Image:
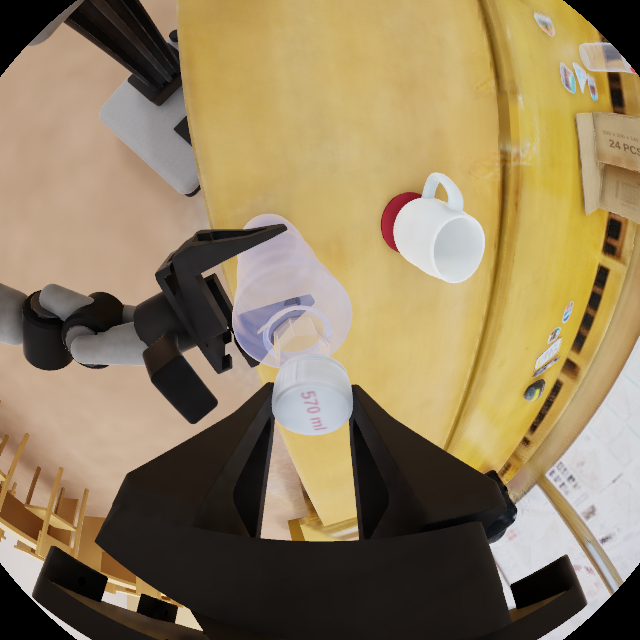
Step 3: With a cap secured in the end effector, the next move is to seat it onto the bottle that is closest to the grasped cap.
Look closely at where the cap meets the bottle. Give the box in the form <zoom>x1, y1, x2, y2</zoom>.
<zoom>250, 300, 370, 420</zoom>
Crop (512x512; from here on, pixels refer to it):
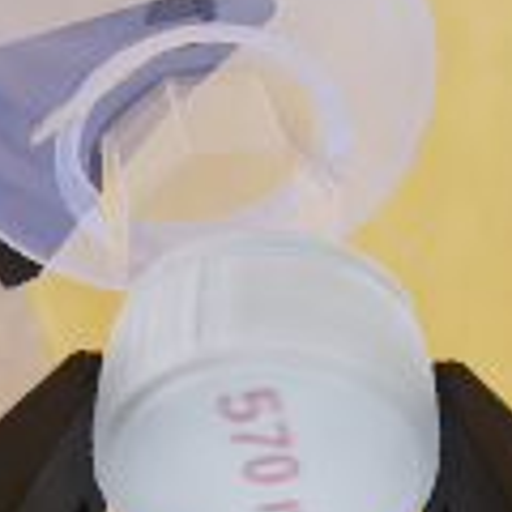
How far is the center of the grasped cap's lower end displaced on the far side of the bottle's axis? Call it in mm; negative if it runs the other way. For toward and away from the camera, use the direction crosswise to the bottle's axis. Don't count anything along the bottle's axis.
3.1
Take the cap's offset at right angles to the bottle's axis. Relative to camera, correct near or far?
Near
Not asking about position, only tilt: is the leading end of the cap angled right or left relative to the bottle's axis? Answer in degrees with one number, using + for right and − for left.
12.4
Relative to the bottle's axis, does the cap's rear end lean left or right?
Left
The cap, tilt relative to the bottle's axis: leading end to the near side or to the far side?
Far side
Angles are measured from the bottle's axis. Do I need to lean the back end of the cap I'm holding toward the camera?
No.
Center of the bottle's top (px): (230, 238)
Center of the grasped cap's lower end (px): (267, 348)
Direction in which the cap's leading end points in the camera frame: [-0.01, -0.48, 0.88]
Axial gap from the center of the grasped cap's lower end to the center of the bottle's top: 15.5 mm
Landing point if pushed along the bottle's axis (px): (236, 258)
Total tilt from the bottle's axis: 13.3 degrees
